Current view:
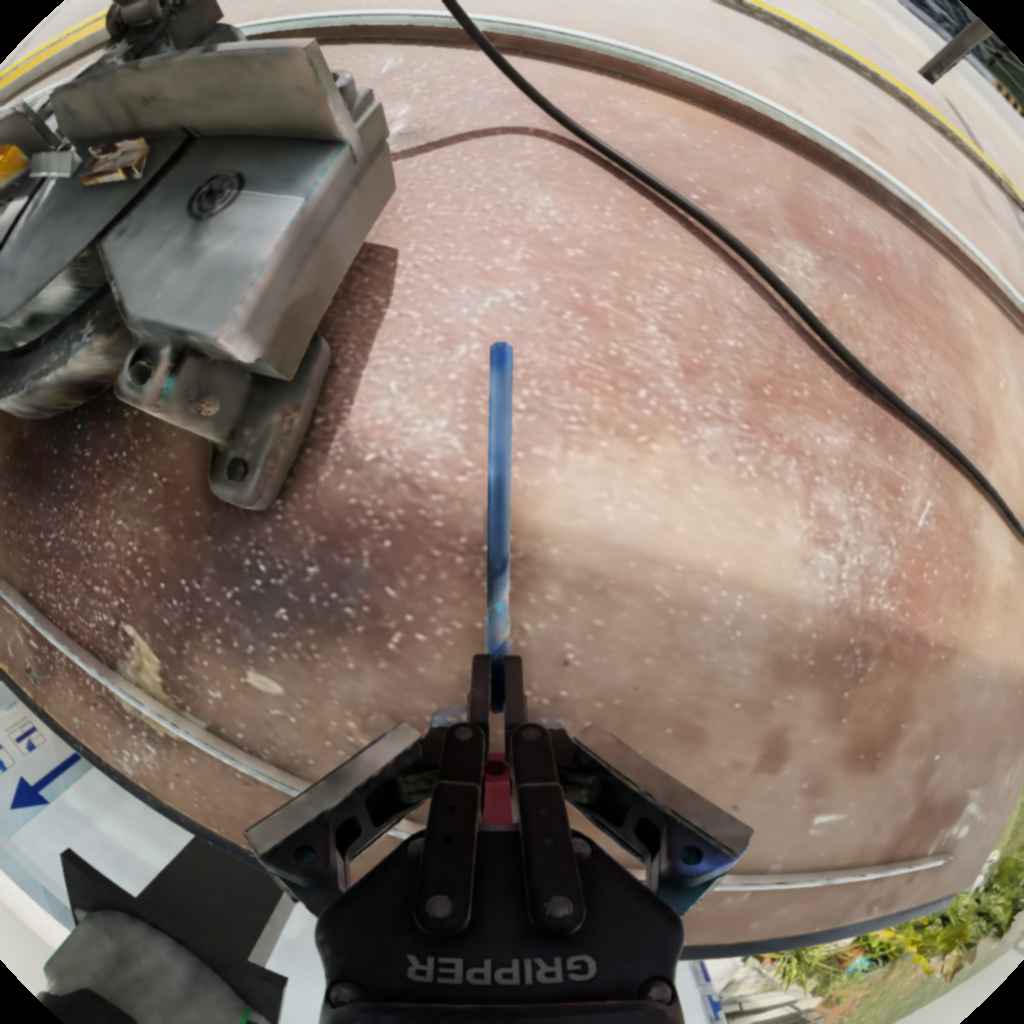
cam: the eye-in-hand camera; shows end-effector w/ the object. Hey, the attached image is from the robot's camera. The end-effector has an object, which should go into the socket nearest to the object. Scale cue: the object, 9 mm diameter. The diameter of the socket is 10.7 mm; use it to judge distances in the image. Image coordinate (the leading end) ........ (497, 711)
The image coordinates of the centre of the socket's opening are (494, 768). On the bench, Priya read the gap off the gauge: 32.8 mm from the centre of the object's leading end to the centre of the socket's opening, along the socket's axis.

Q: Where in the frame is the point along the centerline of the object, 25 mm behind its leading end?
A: (497, 656)
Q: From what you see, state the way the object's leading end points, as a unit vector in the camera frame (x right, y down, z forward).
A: [-0.02, 0.99, 0.16]
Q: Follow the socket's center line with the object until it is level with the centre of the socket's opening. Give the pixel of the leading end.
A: (496, 770)
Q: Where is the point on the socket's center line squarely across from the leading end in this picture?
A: (495, 708)
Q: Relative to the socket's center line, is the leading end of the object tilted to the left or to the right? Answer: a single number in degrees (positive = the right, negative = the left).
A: 0
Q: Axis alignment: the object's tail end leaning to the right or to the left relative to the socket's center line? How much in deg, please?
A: 0°
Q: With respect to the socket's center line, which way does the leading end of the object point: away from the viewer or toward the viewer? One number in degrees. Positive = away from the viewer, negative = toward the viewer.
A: -1
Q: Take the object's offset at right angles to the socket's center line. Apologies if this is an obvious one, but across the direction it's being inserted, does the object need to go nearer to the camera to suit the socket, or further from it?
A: further
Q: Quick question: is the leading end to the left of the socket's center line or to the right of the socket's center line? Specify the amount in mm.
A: 0.6 mm right
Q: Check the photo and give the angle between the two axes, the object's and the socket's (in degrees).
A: 1
